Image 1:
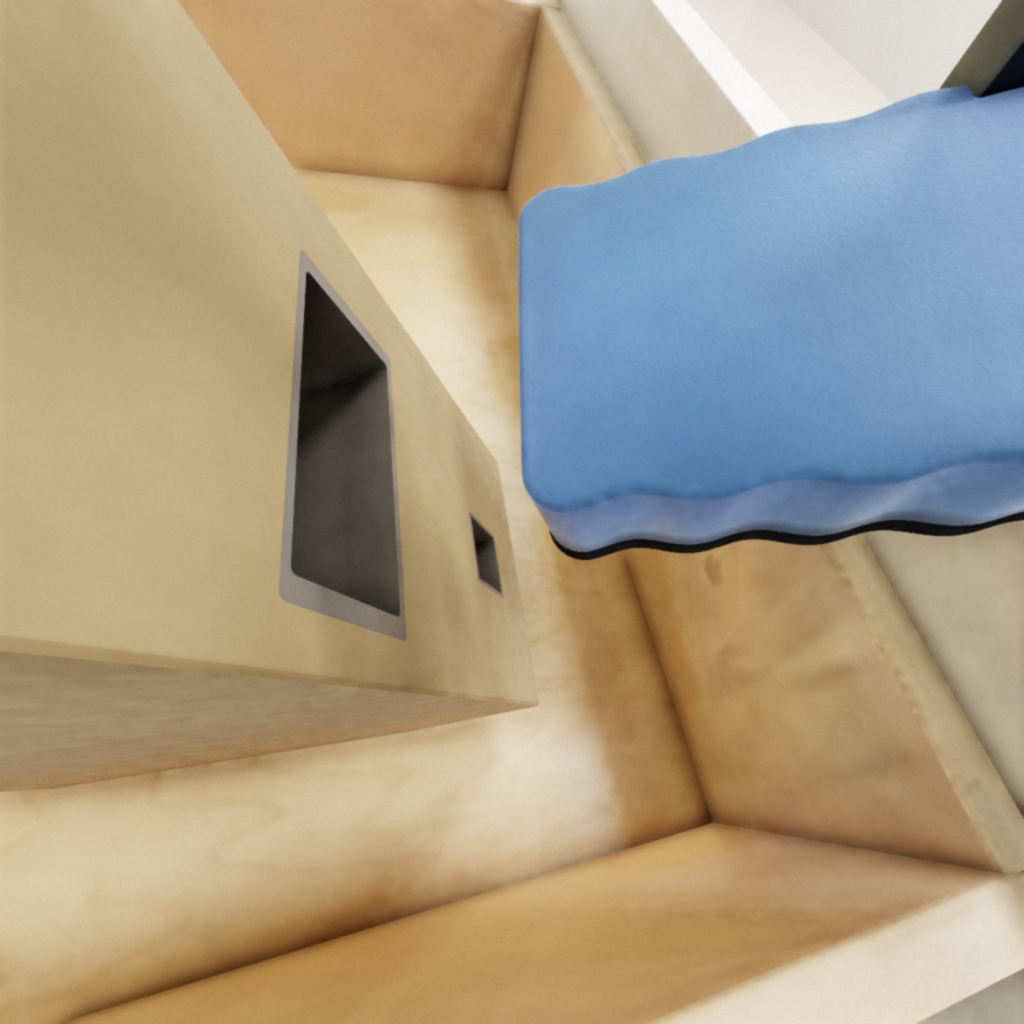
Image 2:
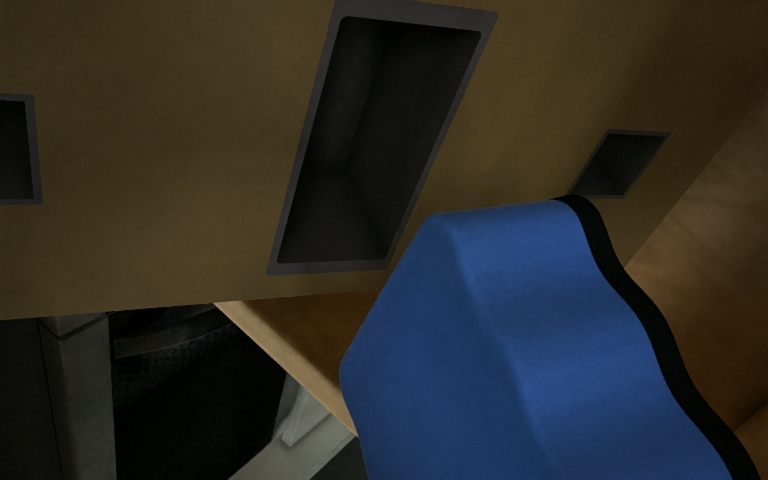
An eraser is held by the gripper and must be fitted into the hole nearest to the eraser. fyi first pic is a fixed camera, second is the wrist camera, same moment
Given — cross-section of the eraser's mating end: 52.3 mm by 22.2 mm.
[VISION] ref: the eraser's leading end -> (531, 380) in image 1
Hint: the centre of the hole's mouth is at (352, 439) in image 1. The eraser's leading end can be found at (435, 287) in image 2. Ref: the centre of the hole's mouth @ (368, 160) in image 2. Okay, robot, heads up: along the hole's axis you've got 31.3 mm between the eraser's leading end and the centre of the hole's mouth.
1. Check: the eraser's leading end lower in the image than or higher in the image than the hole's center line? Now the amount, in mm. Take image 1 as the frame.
lower, 0.5 mm

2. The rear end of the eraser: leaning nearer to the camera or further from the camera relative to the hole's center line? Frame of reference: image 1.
nearer

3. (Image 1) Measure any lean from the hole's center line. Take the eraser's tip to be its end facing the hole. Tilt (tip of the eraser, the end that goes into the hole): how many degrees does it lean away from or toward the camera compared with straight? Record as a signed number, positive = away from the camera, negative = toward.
5°

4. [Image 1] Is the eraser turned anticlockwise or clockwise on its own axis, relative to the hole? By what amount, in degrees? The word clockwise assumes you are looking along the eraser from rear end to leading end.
anticlockwise, 4°

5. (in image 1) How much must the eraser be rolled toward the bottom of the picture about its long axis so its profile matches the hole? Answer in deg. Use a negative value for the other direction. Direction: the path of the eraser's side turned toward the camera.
-4

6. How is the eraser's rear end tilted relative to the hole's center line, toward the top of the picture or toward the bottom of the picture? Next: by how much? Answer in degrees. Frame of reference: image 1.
down, 10°

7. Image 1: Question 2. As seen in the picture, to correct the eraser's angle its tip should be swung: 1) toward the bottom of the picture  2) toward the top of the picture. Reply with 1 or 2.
1
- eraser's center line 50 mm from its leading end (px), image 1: (911, 320)
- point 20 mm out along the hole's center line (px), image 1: (463, 401)
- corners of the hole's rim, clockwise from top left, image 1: (306, 267), (386, 365), (400, 617), (289, 576)
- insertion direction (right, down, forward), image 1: [-0.94, 0.27, 0.21]
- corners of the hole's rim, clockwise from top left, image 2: (342, 12), (483, 31), (385, 258), (275, 265)
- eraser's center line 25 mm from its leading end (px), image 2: (502, 443)
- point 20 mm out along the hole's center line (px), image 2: (406, 236)
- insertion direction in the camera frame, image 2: [-0.34, -0.71, 0.62]
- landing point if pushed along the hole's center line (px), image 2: (370, 161)
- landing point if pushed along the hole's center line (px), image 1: (354, 442)

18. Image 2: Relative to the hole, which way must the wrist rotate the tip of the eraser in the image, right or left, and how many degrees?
Left, 4 degrees

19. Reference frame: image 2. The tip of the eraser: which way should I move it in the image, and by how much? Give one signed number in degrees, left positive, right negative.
4°
